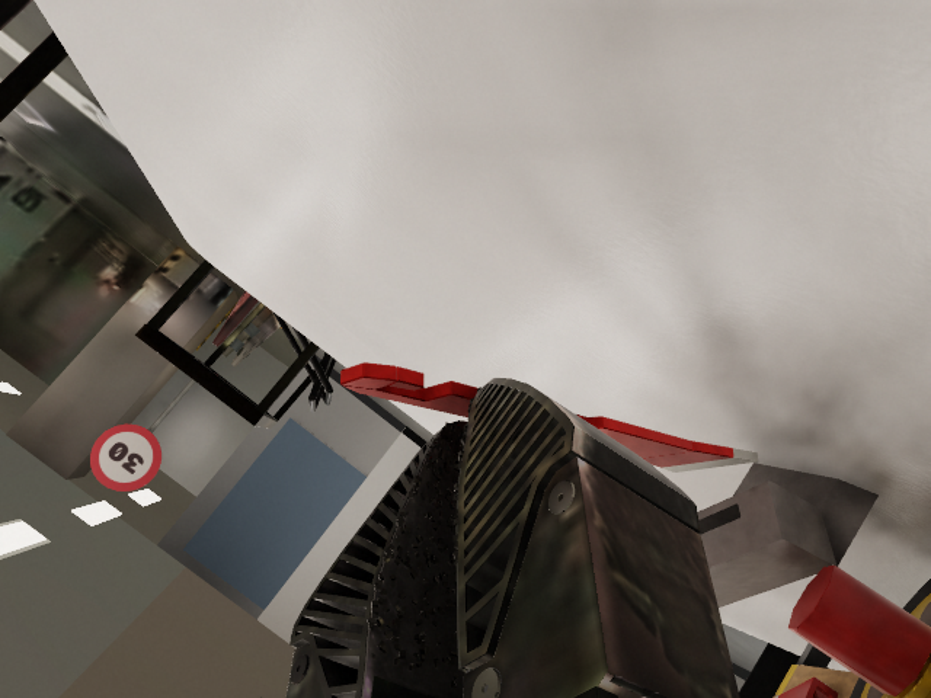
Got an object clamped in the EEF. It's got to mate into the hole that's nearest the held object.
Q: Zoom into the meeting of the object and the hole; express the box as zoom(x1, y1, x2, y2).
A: zoom(560, 320, 840, 600)
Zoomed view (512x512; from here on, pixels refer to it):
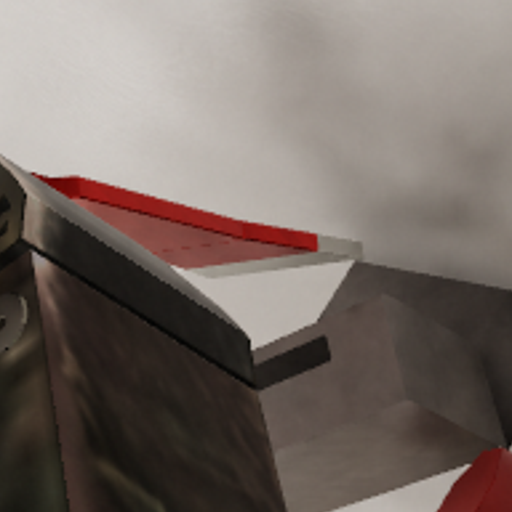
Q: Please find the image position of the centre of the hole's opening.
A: (254,379)
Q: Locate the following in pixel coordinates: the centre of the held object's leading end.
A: (283,260)
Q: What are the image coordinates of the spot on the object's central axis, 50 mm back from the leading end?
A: (117,220)
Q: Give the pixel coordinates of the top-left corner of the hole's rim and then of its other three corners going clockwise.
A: (182,396), (326,334), (331,360), (186,421)
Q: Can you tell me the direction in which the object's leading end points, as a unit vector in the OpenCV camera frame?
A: [0.70, 0.22, 0.68]
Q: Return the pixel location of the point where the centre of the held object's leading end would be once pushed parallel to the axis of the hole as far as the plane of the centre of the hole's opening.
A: (293,266)
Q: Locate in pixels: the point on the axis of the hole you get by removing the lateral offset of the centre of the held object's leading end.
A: (243,374)
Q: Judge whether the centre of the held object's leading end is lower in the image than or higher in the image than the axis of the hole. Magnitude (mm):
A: higher, 19.9 mm
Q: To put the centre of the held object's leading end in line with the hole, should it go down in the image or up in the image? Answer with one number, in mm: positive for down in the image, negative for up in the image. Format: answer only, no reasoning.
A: +19.9
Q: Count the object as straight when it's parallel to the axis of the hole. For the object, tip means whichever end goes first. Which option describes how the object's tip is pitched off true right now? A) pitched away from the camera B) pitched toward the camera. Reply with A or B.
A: A
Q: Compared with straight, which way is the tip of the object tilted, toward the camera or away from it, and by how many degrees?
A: Away from the camera, 16°
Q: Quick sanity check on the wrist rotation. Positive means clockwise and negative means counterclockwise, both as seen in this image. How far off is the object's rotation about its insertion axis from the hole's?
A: 15°
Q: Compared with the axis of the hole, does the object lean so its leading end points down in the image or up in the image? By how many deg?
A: up, 8 deg
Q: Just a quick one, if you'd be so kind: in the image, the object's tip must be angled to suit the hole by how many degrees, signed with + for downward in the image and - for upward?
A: +8°
